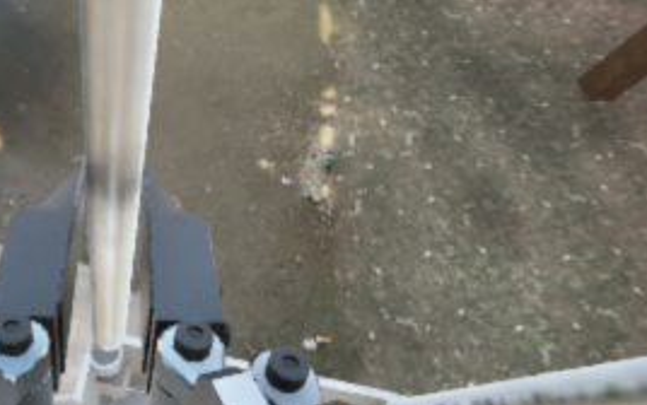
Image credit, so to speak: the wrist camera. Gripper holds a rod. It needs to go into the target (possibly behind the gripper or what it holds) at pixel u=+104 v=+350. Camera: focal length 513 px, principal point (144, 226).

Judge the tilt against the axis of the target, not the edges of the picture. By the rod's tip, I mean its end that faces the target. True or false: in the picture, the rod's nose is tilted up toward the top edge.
False

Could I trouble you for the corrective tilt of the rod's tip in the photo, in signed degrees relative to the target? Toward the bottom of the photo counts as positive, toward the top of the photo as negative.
-9°

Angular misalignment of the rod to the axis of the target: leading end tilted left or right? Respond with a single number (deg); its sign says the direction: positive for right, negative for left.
-1
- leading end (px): (108, 336)
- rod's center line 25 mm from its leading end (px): (109, 313)
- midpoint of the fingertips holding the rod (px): (114, 162)
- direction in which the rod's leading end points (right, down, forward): [-0.07, 0.54, 0.84]

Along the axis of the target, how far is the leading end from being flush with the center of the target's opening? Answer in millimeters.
Can't tell exactly when looking along the axis: about 27 to 55 mm. A look from the side would settle it.
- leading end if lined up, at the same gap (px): (102, 336)
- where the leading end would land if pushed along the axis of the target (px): (109, 350)
